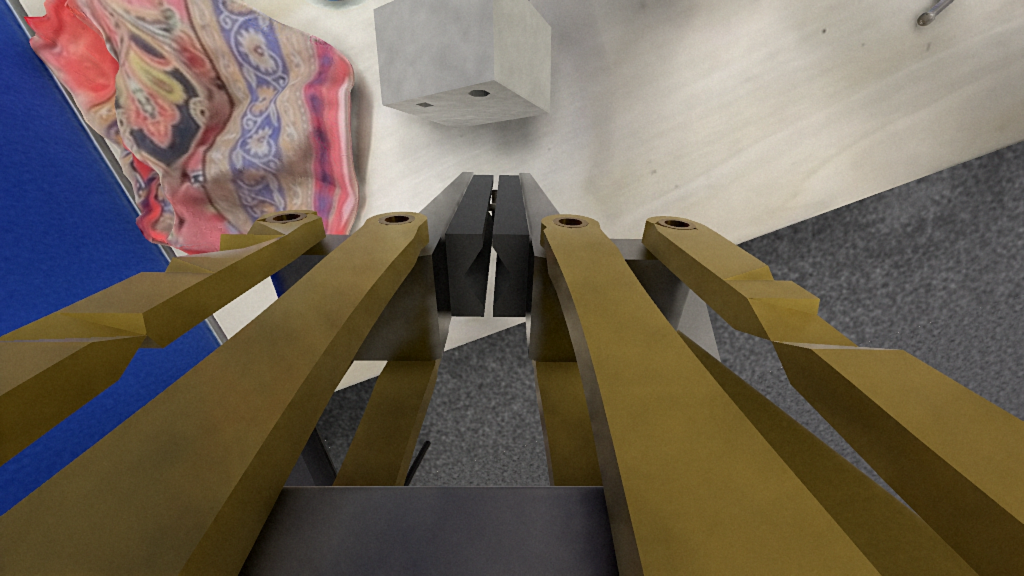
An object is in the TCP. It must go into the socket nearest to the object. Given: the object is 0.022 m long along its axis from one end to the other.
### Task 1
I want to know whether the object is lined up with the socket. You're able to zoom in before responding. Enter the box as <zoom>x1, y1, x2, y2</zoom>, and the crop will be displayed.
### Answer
<zoom>400, 30, 590, 220</zoom>
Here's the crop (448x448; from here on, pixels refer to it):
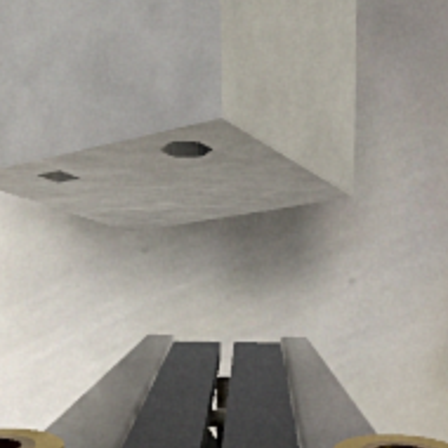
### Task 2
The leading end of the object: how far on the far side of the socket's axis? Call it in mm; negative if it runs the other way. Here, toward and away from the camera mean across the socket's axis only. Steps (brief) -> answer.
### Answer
Leading end at [225, 376], socket at [186, 149]
Gap along the axis ≈ 34.7 mm
Pushed straight in, it lands at [220, 145]
Its miss has a component of 4.7 px to the near side
Scale that way ≈ 2.16 px/mm
Offset = 4.7 / 2.16 = 2.2 mm
Answer: -2.2
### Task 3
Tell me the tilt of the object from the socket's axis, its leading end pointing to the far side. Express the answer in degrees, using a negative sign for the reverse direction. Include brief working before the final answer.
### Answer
If it were straight, the object would be seen about 87° from end-on
It's seen about 84° from end-on
Its back end leans 87 - 84 = 3° to the near side, so its leading end points to the far side
Answer: +3
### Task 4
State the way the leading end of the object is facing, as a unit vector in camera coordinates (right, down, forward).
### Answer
[0.00, -0.98, -0.19]
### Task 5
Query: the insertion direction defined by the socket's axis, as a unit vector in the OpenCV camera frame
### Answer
[-0.01, -0.97, -0.23]
